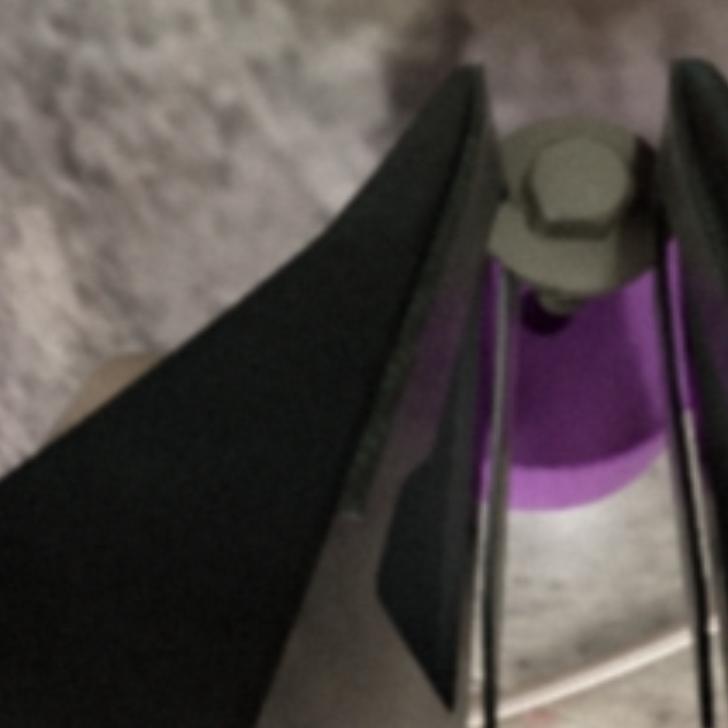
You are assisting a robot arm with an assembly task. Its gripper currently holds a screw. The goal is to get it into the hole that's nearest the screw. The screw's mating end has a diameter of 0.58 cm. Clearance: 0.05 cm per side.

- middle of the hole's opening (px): (544, 310)
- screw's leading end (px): (561, 293)
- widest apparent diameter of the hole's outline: 57 px
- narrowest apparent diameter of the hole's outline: 49 px
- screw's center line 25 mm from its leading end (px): (578, 186)
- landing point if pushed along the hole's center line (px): (556, 325)

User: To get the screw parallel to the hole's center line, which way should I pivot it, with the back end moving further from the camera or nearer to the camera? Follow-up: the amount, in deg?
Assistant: nearer, 1°

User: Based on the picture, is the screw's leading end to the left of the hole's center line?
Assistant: no

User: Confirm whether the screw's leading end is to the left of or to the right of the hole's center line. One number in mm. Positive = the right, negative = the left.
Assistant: 1.6

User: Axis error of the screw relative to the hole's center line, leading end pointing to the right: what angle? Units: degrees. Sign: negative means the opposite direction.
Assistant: 0

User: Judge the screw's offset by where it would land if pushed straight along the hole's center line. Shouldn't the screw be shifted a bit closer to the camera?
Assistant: No

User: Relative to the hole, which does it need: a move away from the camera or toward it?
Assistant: away
